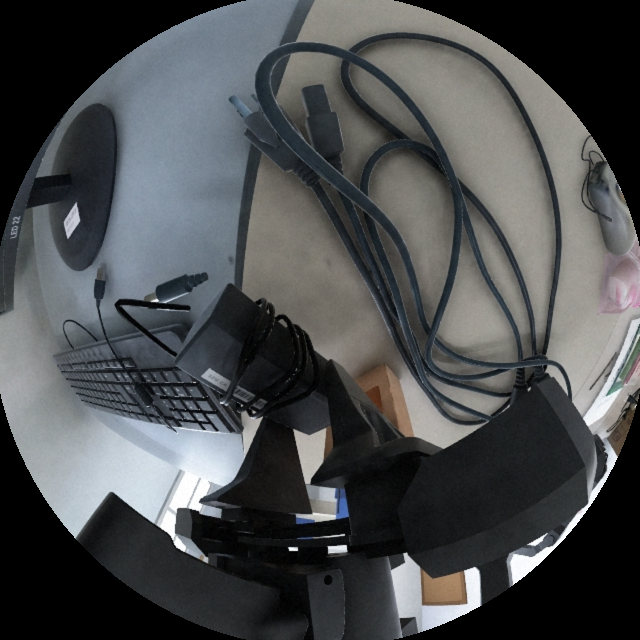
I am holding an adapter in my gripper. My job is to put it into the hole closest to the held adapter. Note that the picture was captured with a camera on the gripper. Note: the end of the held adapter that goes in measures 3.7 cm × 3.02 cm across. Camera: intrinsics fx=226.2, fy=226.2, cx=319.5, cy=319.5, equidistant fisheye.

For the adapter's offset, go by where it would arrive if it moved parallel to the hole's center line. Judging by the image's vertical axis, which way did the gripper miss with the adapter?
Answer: Down
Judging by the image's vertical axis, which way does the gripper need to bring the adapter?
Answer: Up
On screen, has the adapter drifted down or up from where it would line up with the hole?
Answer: Down
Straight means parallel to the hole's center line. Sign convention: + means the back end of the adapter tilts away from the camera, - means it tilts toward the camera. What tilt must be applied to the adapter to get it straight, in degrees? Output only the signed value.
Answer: +12
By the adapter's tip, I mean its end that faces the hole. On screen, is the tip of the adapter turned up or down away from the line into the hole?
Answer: up
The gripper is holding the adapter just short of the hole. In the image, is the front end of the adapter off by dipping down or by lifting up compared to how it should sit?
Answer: up
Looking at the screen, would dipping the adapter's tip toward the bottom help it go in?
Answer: Yes
